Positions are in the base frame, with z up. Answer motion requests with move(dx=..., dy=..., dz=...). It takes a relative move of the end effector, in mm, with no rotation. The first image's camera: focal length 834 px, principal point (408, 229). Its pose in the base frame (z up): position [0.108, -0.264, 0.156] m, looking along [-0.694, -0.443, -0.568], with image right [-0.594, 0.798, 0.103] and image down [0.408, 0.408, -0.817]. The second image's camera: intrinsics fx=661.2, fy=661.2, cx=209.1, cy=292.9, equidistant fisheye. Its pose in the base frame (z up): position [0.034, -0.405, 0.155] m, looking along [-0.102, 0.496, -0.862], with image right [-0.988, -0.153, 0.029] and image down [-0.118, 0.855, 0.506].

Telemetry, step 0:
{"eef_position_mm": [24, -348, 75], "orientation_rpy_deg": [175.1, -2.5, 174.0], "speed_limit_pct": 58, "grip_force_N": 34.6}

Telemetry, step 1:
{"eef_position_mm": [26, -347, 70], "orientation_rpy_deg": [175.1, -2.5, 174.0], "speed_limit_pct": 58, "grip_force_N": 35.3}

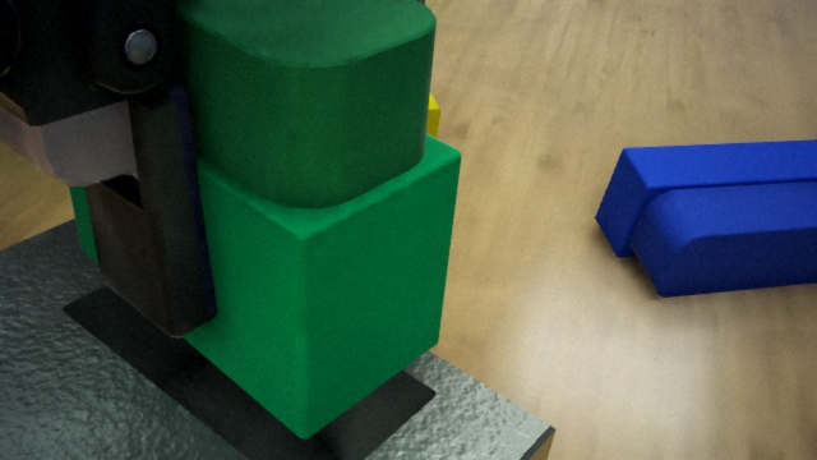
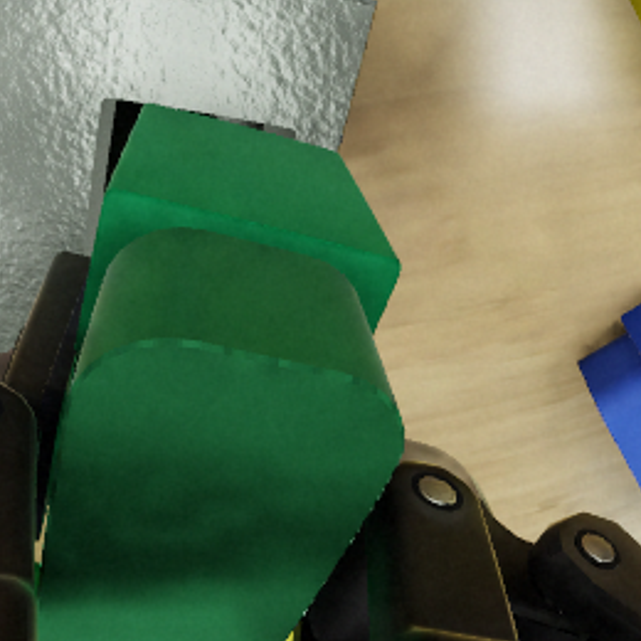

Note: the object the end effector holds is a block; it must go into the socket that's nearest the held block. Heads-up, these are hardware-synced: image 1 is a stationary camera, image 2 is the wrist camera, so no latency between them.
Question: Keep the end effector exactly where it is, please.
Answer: move(dx=0, dy=0, dz=0)

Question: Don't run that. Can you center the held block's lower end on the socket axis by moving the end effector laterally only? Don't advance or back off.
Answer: move(dx=4, dy=2, dz=0)

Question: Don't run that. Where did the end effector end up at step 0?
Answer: [24, -348, 75]
